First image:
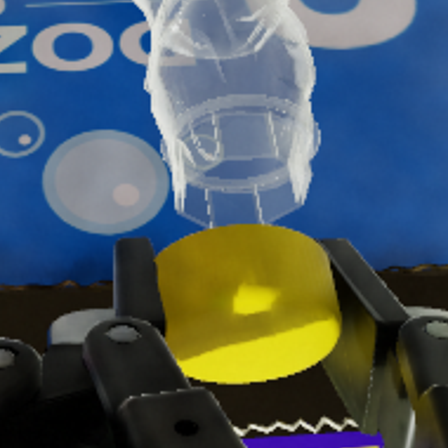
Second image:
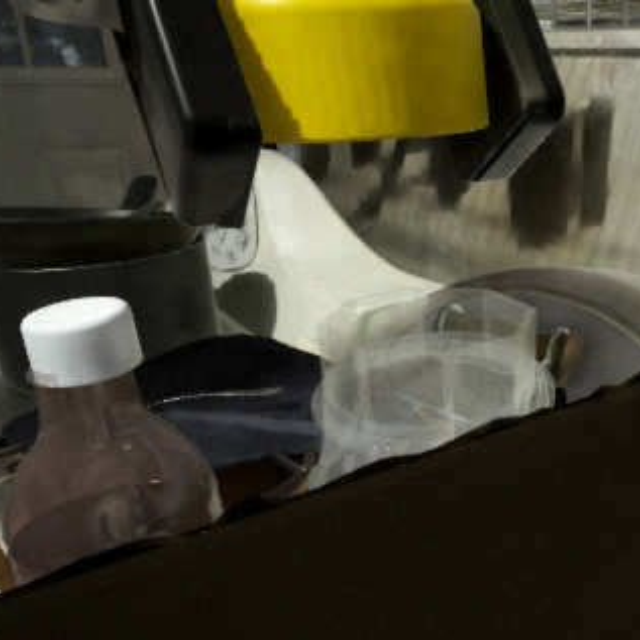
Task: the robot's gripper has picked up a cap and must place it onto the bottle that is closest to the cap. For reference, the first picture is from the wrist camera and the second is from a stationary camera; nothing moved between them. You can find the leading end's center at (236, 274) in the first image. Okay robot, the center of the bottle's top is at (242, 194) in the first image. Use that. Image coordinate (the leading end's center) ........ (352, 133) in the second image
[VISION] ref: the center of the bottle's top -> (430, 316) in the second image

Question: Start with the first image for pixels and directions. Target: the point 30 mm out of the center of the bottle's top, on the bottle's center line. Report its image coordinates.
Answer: (263, 319)
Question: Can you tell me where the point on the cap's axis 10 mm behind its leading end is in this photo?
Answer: (243, 319)
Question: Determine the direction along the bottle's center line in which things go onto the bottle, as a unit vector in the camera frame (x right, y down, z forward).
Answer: [-0.06, -0.83, 0.55]
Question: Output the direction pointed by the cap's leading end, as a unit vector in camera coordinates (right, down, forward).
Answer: [-0.04, -0.80, 0.60]
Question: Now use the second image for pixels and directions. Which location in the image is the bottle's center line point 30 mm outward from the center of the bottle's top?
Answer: (418, 87)
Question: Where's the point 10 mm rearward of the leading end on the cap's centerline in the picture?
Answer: (342, 51)
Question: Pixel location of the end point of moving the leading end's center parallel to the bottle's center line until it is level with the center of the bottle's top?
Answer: (367, 308)
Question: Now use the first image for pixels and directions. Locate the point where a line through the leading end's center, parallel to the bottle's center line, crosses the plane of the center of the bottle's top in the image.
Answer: (221, 173)
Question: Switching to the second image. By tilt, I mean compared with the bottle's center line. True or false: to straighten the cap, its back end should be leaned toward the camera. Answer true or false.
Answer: true
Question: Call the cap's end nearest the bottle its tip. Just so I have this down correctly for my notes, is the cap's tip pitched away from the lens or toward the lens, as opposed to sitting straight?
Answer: Toward
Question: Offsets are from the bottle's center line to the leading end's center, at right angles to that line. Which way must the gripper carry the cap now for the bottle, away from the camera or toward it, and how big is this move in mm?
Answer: Toward the camera, 5.3 mm.
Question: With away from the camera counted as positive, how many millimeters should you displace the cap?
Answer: -5.3 mm
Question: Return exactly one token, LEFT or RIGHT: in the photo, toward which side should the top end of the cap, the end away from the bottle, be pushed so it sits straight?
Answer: RIGHT
